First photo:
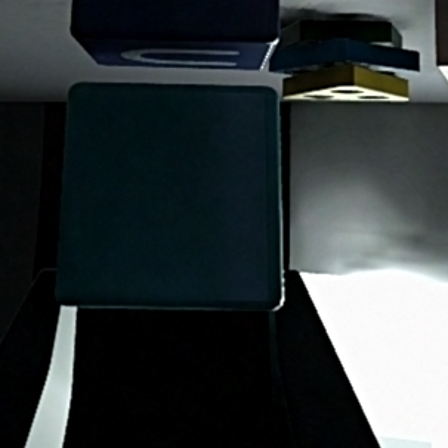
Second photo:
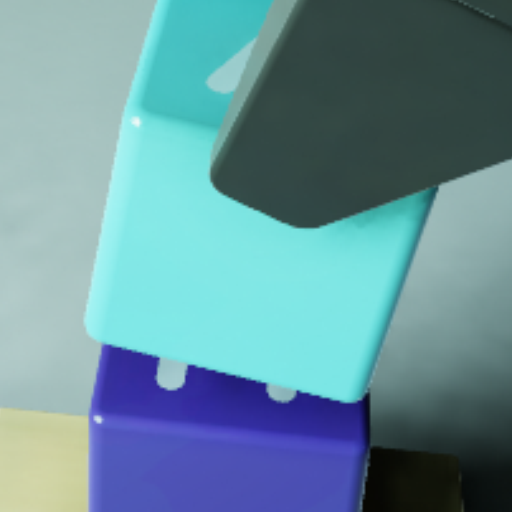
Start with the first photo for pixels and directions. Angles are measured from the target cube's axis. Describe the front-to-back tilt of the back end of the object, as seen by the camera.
Leaning toward the camera
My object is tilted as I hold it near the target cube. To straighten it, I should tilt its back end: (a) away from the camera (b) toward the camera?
a
